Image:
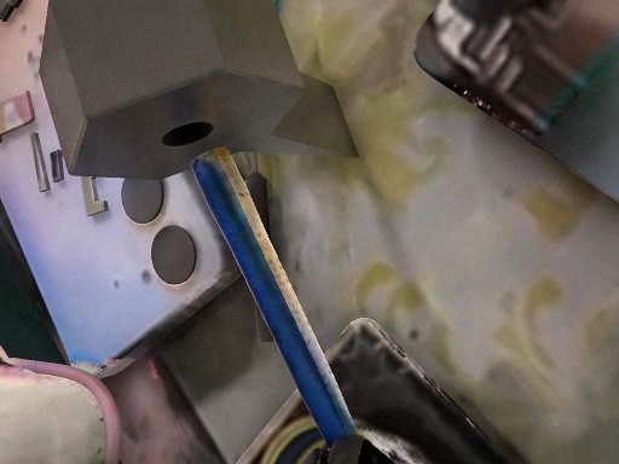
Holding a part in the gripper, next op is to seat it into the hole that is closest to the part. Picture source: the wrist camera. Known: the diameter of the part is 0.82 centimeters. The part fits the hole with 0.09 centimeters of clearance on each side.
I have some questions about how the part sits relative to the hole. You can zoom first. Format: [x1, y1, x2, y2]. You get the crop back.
[120, 120, 320, 320]
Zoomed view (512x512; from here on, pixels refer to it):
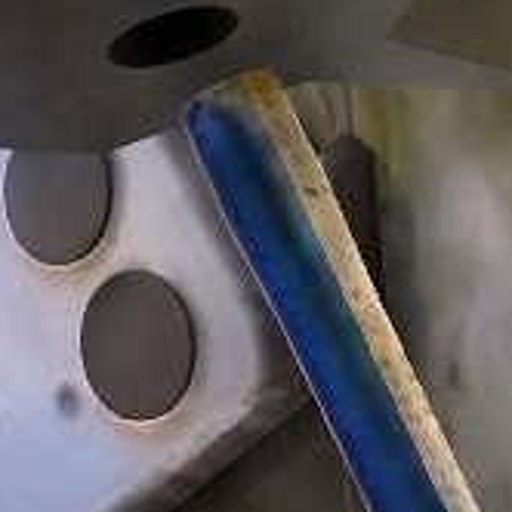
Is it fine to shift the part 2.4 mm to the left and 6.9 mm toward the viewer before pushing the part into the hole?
Not yet. Tilt the part's tail end 7 degrees to the left and 3 degrees toward the viewer, pivoting on its leading end. Then make that move, and guide it straight in.
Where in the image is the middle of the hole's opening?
[173, 37]
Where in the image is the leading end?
[226, 95]
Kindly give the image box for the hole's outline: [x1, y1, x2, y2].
[106, 6, 239, 67]
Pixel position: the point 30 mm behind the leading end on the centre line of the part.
[393, 447]
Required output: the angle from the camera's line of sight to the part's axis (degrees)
75 degrees
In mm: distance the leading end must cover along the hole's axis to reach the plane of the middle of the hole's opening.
3.1 mm
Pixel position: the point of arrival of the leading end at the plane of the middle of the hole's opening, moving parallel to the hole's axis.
[214, 58]
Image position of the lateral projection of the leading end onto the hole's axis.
[186, 75]
